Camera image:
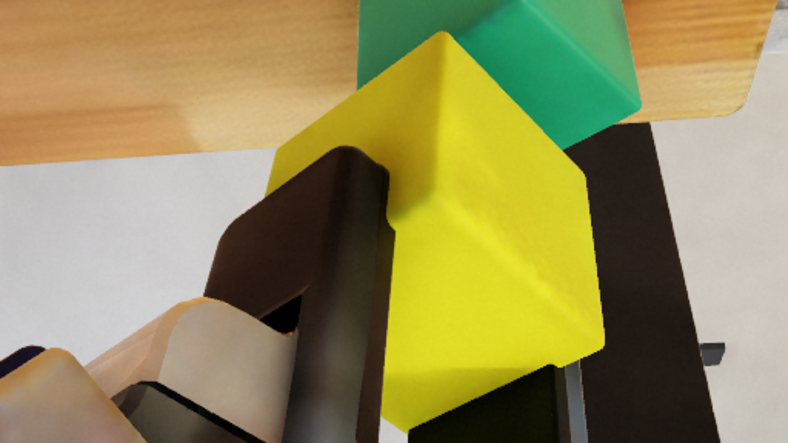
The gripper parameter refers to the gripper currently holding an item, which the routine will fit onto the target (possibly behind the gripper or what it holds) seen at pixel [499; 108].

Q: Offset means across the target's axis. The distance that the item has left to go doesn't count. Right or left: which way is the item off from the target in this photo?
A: It's off to the left.

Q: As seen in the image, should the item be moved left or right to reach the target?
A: Right

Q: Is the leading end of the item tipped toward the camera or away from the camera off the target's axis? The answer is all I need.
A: Away

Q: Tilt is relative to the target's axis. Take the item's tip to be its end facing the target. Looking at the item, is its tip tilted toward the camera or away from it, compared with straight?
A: away

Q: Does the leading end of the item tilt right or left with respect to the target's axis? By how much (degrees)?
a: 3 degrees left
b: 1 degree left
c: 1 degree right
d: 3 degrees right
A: d

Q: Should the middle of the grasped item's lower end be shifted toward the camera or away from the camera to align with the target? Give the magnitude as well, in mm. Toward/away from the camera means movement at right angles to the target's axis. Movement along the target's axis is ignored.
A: 3.4 mm away

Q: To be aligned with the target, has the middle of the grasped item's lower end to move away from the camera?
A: Yes

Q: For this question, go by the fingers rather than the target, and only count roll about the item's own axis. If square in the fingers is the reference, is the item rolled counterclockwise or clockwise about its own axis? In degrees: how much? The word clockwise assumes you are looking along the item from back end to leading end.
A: 1 degree clockwise
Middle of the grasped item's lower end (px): [430, 160]
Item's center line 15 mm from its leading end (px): [425, 241]
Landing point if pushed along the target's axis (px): [428, 96]
